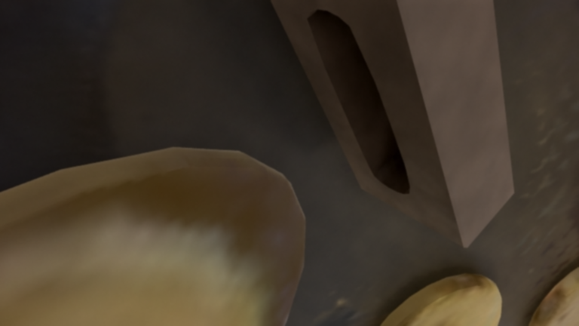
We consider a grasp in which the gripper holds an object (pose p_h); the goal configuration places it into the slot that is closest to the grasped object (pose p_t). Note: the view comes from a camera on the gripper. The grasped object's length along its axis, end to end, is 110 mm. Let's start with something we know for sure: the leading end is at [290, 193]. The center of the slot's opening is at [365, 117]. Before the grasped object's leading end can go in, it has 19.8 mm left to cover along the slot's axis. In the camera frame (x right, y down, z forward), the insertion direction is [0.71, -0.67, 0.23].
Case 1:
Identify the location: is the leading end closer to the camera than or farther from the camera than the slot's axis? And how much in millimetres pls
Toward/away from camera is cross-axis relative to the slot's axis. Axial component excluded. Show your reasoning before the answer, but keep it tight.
Leading end at [290, 193], slot at [365, 117]
Gap along the axis ≈ 19.8 mm
Pushed straight in, it lands at [370, 116]
Its miss has a component of 4.2 px closer to the camera
Scale that way ≈ 2.46 px/mm
Offset = 4.2 / 2.46 = 1.7 mm
Answer: 1.7 mm closer
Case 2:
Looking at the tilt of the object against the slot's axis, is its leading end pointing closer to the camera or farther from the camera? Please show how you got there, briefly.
If it were straight, the object would be seen about 79° from end-on
It's seen about 68° from end-on
Its rear end leans 79 - 68 = 11° closer to the camera, so its leading end points farther from the camera
Answer: Farther
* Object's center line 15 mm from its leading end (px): [224, 259]
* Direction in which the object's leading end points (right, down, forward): [0.66, -0.62, 0.43]
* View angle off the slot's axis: 65°
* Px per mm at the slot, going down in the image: 5.6
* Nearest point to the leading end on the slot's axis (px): [287, 192]
